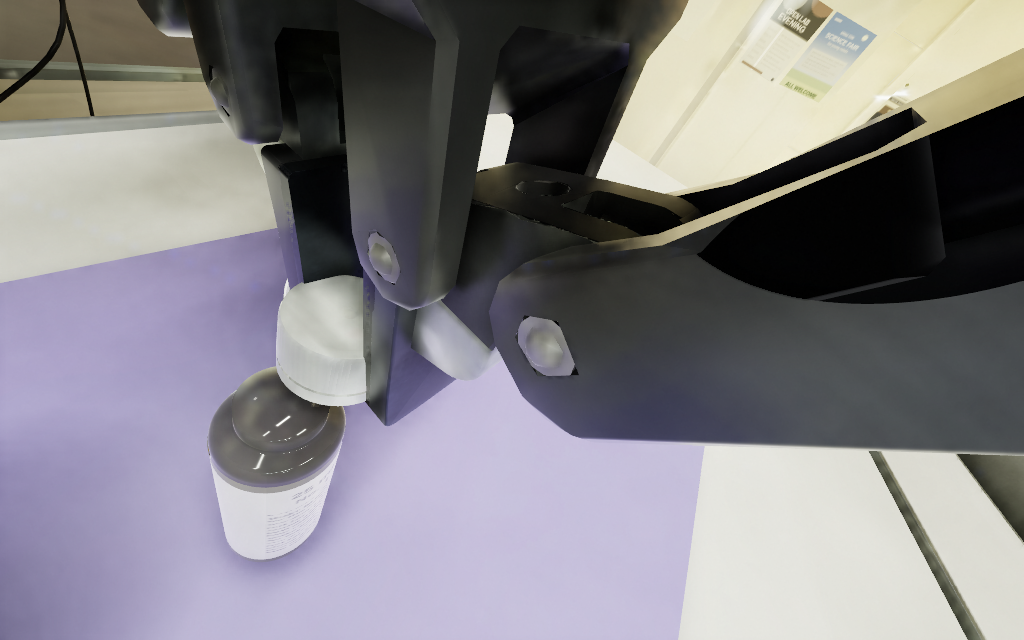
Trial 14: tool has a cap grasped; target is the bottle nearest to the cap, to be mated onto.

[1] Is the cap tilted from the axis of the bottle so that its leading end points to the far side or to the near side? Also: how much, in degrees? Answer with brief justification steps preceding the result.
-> Leading end at x=340, y=359
10 mm back along its center line: x=347, y=325
If it were straight, that would be at x=348, y=326
The difference has a component of 1.2 px to the far side
At about 4.13 px/mm, that's 1.2 / 4.13 = 0.3 mm
Its back end leans asin(0.3 / 10) = 2° that way, so its leading end points to the near side
Answer: 2° to the near side
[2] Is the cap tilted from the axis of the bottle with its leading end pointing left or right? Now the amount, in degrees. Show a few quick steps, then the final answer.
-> Leading end at x=340, y=359
10 mm back along its center line: x=347, y=325
If it were straight, that would be at x=348, y=326
The difference has a component of 1.1 px left
At about 6.03 px/mm, that's 1.1 / 6.03 = 0.2 mm
Its back end leans asin(0.2 / 10) = 1° that way, so its leading end points right
Answer: 1° right
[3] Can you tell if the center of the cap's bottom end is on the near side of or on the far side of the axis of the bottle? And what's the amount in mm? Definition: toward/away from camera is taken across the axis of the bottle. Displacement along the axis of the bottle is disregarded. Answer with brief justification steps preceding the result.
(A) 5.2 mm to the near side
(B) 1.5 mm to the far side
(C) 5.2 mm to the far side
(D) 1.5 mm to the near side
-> Leading end at x=340, y=359, bottle at x=284, y=399
Gap along the axis ≈ 6.9 mm
Pushed straight on, it lands at x=336, y=379
Its miss has a component of 22.4 px to the far side
Scale that way ≈ 4.33 px/mm
Offset = 22.4 / 4.33 = 5.2 mm
Answer: C
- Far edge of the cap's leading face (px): x=344, y=320
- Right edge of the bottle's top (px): x=331, y=401
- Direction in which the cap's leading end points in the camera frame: [-0.40, 0.69, 0.60]
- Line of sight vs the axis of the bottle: 31°
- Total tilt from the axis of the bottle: 2°
